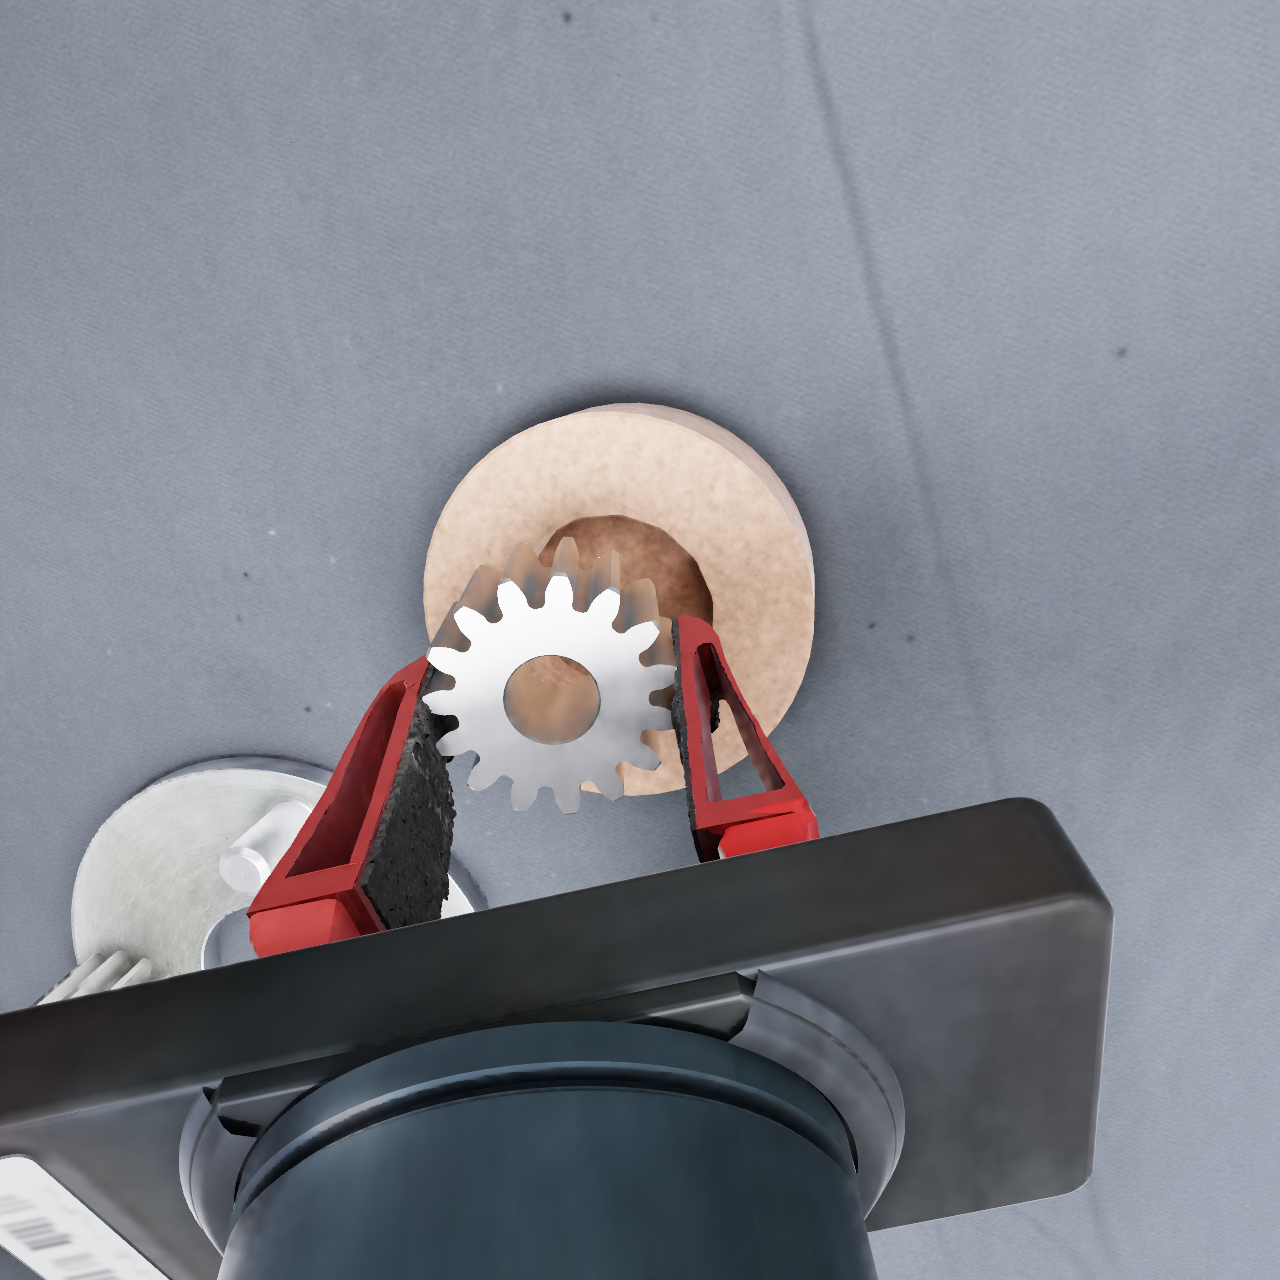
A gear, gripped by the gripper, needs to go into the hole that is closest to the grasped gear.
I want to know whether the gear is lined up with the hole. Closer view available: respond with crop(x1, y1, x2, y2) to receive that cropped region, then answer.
crop(400, 450, 800, 850)
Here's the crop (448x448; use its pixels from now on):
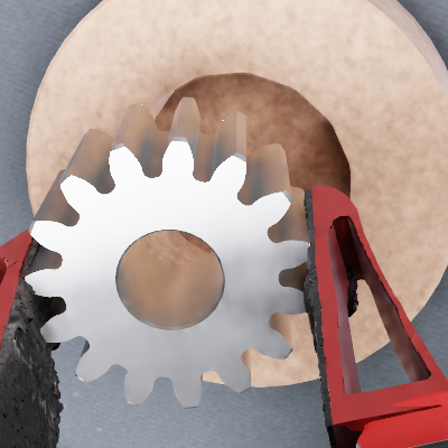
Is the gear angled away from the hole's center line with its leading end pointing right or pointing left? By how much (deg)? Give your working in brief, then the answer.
Leading end at [179, 221]
20 mm back along its center line: [172, 266]
If it were straight, that would be at [145, 262]
The difference has a component of 25.8 px right
At about 6.53 px/mm, that's 25.8 / 6.53 = 4.0 mm
Its rear end leans asin(4.0 / 20) = 12° that way, so its leading end points left
Answer: 12° left
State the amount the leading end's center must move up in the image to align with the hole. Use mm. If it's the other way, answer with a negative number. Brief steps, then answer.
Leading end at [179, 221], hole at [237, 186]
Gap along the axis ≈ 31.0 mm
Pushed straight in, it lands at [220, 171]
Its miss has a component of 13.7 px up in the image
Scale that way ≈ 4.96 px/mm
Offset = 13.7 / 4.96 = 2.8 mm
Answer: -2.8
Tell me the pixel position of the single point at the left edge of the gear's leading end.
[51, 222]
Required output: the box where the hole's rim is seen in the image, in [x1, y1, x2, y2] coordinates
[126, 72, 350, 291]
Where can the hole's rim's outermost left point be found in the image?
[126, 180]
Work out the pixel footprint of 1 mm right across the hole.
5.1
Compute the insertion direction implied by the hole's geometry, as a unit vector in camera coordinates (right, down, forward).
[0.17, -0.30, 0.94]
